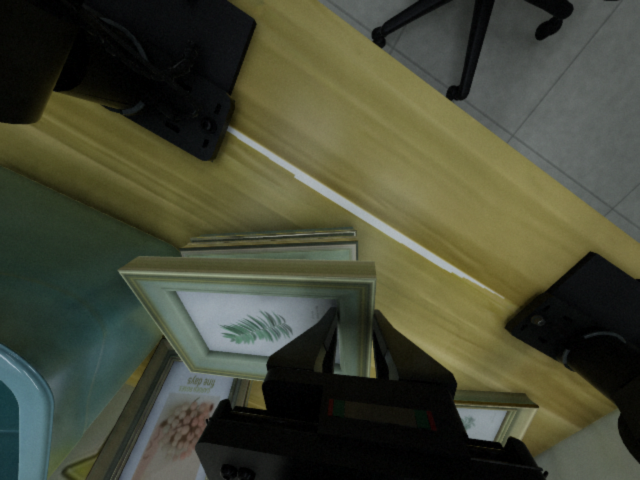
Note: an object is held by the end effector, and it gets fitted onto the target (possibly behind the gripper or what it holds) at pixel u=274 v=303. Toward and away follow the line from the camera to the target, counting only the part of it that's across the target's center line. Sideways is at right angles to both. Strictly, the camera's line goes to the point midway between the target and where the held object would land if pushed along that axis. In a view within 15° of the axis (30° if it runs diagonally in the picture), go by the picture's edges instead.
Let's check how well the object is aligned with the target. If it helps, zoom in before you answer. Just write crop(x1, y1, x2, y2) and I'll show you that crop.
crop(60, 90, 450, 480)
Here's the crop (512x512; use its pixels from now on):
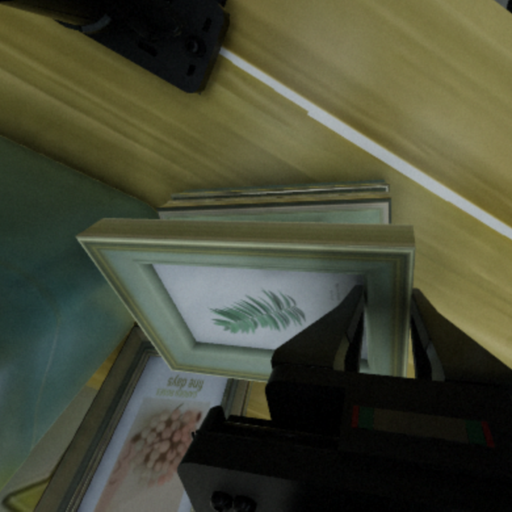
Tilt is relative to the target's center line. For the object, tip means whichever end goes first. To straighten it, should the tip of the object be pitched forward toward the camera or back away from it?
The tip should be pitched back away from the camera.
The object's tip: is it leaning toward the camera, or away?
toward
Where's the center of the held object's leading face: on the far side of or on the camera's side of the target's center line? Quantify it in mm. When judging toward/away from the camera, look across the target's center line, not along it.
13 mm to the camera's side
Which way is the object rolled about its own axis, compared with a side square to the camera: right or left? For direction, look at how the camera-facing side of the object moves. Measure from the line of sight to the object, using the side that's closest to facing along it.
left
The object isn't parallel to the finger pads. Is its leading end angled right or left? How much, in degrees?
1° right
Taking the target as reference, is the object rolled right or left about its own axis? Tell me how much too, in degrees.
0°
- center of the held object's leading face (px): (268, 302)
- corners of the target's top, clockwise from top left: (155, 209), (390, 200), (390, 340), (195, 342)
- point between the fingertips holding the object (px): (386, 295)
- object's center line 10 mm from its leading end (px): (263, 315)
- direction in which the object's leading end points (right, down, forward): [0.15, -0.51, 0.85]
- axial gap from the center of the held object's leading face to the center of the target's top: 44 mm
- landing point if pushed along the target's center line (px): (283, 267)
